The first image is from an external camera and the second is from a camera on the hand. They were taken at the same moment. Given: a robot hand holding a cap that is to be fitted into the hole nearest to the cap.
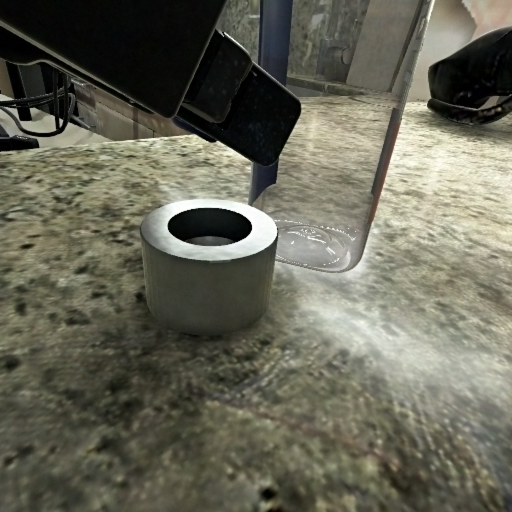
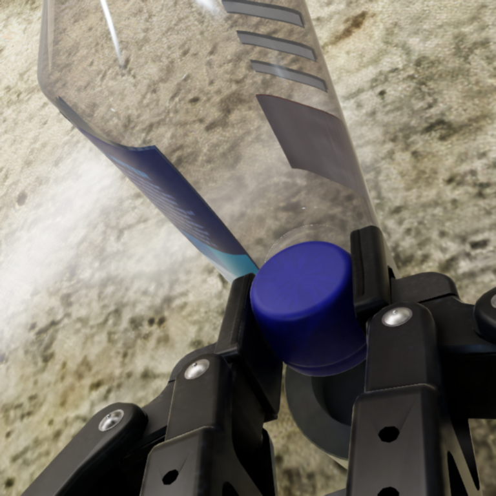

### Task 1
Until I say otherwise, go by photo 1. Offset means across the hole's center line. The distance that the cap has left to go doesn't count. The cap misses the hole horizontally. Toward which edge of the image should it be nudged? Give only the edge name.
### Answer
left

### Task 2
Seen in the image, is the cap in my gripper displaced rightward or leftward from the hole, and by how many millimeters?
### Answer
Rightward, 1 mm

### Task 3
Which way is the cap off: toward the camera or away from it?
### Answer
Away from the camera, 1 mm.

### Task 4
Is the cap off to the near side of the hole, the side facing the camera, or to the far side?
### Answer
far

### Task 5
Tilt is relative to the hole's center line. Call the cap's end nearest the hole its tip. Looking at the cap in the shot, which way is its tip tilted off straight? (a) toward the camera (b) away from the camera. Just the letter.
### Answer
a

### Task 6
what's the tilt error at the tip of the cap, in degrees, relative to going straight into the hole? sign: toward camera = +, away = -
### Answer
+7°

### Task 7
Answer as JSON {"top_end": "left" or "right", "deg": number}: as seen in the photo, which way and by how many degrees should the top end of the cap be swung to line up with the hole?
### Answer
{"top_end": "left", "deg": 14}
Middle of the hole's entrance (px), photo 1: [210, 225]
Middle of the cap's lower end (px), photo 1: [215, 136]
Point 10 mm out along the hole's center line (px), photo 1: [211, 200]
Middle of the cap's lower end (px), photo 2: [330, 331]
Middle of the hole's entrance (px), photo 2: [360, 374]
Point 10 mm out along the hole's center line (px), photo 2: [353, 364]
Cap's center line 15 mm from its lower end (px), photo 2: [311, 294]
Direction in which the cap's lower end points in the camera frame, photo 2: [0.41, 0.71, 0.58]
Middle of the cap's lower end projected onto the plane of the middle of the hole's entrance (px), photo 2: [357, 370]
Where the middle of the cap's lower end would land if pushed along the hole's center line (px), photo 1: [213, 223]

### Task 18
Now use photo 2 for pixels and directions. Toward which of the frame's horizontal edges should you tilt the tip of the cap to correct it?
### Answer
Toward the top edge
